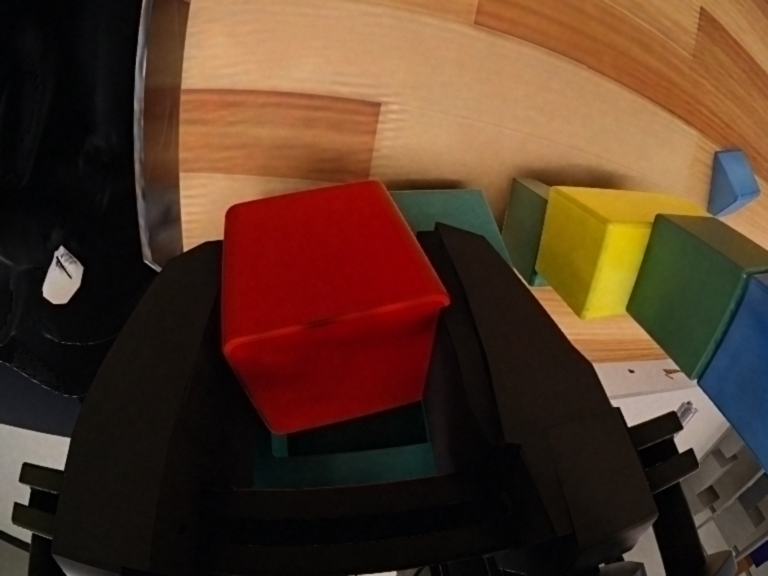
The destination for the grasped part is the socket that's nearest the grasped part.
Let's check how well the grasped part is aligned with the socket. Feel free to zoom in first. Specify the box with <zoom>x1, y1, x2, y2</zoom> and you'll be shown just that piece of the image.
<zoom>110, 200, 460, 550</zoom>
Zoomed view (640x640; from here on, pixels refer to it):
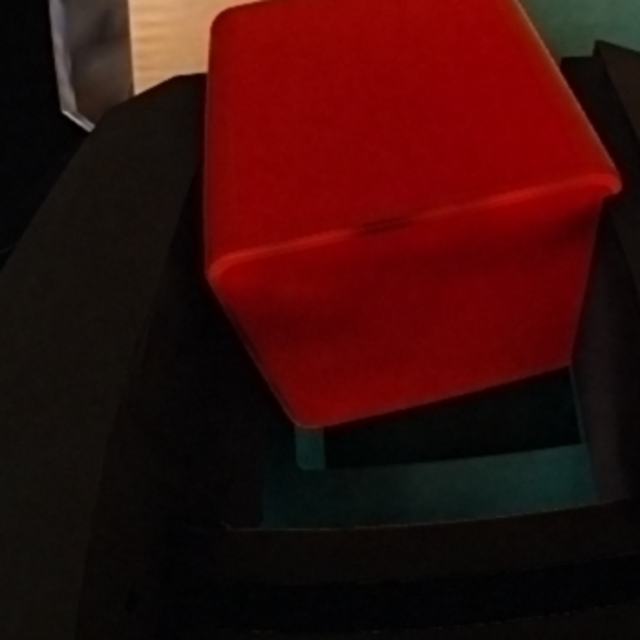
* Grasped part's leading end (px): (409, 281)
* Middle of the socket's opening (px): (438, 310)
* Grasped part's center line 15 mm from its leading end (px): (395, 190)
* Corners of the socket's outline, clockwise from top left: (294, 192), (559, 171), (610, 439), (296, 469)
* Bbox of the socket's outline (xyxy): [294, 171, 610, 469]
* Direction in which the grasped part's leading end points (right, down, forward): [-0.02, 0.70, 0.72]
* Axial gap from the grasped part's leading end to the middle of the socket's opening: 5.3 mm
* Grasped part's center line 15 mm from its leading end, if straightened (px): (398, 217)
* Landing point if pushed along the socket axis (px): (412, 298)

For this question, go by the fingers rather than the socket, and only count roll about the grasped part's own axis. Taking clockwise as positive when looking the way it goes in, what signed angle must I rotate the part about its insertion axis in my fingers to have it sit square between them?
10°

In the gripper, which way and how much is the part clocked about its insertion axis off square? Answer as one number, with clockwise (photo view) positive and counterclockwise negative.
-10°

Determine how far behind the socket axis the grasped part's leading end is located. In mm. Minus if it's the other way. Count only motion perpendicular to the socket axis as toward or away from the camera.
1.9

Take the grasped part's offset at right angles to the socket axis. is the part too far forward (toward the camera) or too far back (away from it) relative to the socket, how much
too far back, 1.9 mm

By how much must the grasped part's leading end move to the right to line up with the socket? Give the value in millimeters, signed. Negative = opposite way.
2.8

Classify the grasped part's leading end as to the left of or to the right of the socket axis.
Left

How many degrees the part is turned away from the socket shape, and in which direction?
9° counterclockwise

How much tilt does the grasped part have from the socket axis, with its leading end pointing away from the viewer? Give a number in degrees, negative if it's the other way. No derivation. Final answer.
-12

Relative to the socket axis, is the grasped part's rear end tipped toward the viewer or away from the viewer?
Away

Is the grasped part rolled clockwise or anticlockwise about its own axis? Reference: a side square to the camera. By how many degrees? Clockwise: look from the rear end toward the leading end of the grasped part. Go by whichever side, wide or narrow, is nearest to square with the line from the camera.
5° anticlockwise
